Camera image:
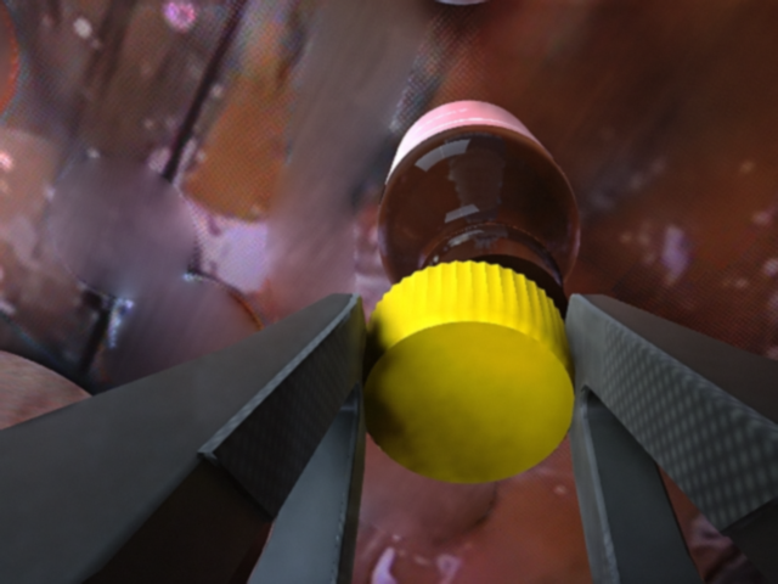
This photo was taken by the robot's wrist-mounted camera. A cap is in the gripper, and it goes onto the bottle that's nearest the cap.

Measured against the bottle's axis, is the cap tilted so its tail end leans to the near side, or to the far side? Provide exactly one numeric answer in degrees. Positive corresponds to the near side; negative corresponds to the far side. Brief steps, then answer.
If it were straight, the cap would be seen about 26° from end-on
It's seen about 36° from end-on
Its tail end leans 36 - 26 = 10° to the far side, so its leading end points to the near side
Answer: -10
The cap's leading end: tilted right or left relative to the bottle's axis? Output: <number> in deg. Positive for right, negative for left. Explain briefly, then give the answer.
Leading end at (463, 348)
10 mm back along its center line: (466, 390)
If it were straight, that would be at (466, 380)
The difference has a component of 1.7 px left
At about 7.09 px/mm, that's 1.7 / 7.09 = 0.2 mm
Its tail end leans asin(0.2 / 10) = 1° that way, so its leading end points right
Answer: 1
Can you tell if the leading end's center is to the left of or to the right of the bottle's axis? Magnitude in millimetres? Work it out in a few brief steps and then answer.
Leading end at (463, 348), bottle at (493, 326)
Gap along the axis ≈ 8.5 mm
Pushed straight on, it lands at (462, 326)
Its miss has a component of 31.5 px left
Scale that way ≈ 6.05 px/mm
Offset = 31.5 / 6.05 = 5.2 mm
Answer: Left, 5.2 mm
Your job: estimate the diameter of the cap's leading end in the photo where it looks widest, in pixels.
202 px
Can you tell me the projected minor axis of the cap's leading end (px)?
163 px
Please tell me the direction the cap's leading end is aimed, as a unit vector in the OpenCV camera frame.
[0.07, -0.52, 0.85]
